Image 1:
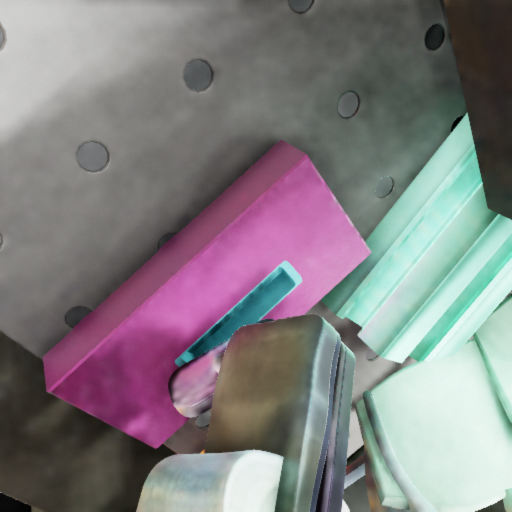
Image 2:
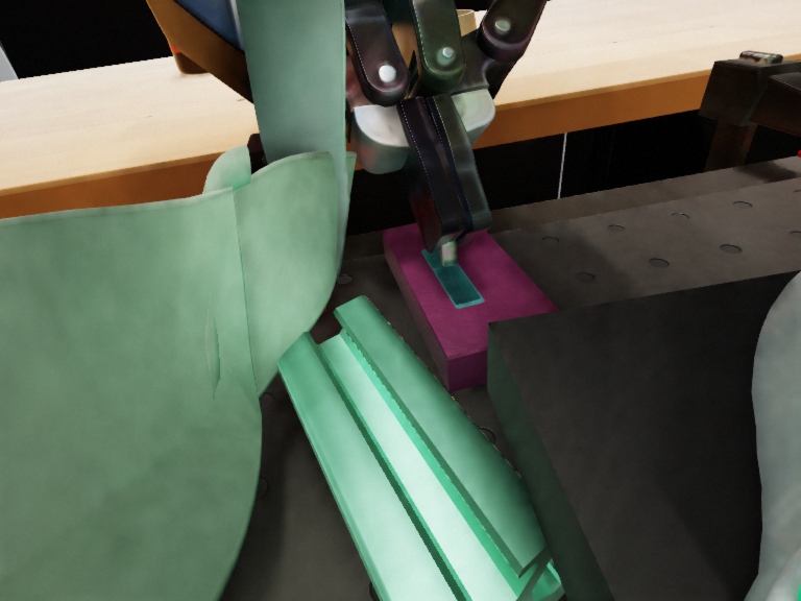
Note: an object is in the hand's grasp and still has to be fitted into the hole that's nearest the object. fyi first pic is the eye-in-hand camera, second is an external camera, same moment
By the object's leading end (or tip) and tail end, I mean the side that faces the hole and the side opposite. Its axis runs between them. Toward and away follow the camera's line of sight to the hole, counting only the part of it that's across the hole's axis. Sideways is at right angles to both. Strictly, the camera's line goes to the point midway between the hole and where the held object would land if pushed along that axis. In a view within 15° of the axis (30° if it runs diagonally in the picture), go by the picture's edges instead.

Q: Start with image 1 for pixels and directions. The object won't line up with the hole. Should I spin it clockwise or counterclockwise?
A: Spin it 12° counterclockwise.
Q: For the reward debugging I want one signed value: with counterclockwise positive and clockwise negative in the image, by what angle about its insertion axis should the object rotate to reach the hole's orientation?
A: 12°
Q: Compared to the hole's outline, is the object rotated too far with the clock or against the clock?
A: with
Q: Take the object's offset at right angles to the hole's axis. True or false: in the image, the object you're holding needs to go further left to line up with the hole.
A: False
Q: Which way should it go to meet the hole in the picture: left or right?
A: Right
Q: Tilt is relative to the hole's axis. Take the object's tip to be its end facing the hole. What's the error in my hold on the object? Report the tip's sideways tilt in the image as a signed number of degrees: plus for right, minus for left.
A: 5°
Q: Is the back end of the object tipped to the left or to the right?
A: left
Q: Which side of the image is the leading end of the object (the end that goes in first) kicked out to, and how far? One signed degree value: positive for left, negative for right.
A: -5°
